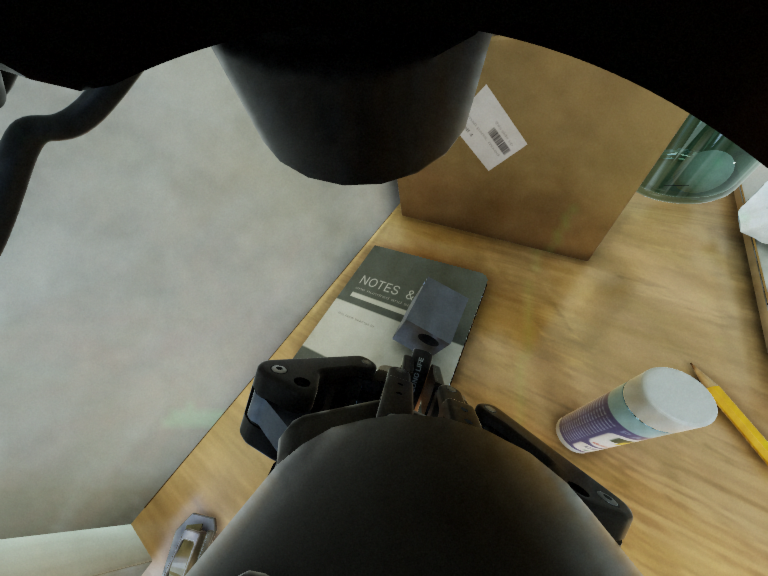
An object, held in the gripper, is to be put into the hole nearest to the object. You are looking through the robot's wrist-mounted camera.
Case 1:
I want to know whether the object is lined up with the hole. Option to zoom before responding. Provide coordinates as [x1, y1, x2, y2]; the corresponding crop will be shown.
[380, 310, 480, 410]
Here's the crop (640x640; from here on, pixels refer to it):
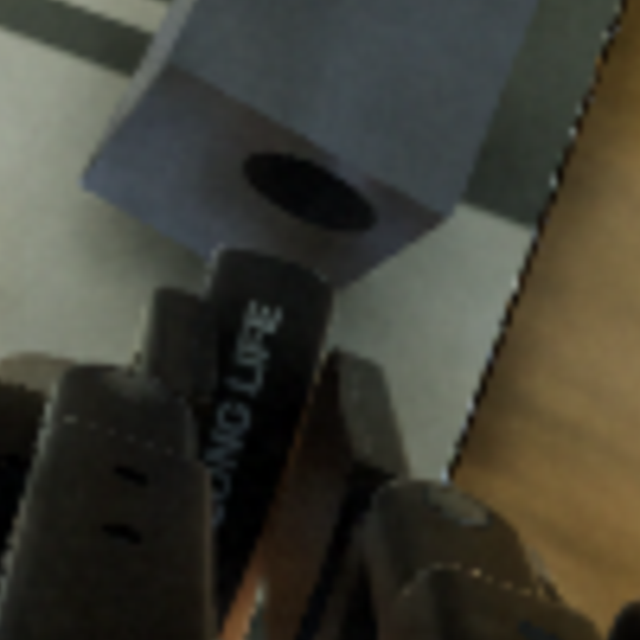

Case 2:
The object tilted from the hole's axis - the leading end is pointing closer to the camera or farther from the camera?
Closer

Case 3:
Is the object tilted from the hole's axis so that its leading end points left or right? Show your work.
Leading end at (277, 268)
20 mm back along its center line: (227, 451)
If it were straight, that would be at (203, 434)
The difference has a component of 28.8 px right
At about 9.85 px/mm, that's 28.8 / 9.85 = 2.9 mm
Its rear end leans asin(2.9 / 20) = 8° that way, so its leading end points left
Answer: Left

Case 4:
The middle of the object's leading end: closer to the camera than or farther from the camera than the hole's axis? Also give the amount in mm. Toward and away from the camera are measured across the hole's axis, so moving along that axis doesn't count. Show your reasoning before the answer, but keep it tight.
Leading end at (277, 268), hole at (308, 193)
Gap along the axis ≈ 7.0 mm
Pushed straight in, it lands at (301, 214)
Its miss has a component of 22.2 px farther from the camera
Scale that way ≈ 3.59 px/mm
Offset = 22.2 / 3.59 = 6.2 mm
Answer: Farther, 6.2 mm
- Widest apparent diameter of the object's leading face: 132 px
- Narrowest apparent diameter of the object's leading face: 24 px
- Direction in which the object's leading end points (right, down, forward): [0.32, -0.88, 0.36]
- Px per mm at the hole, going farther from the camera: 3.7
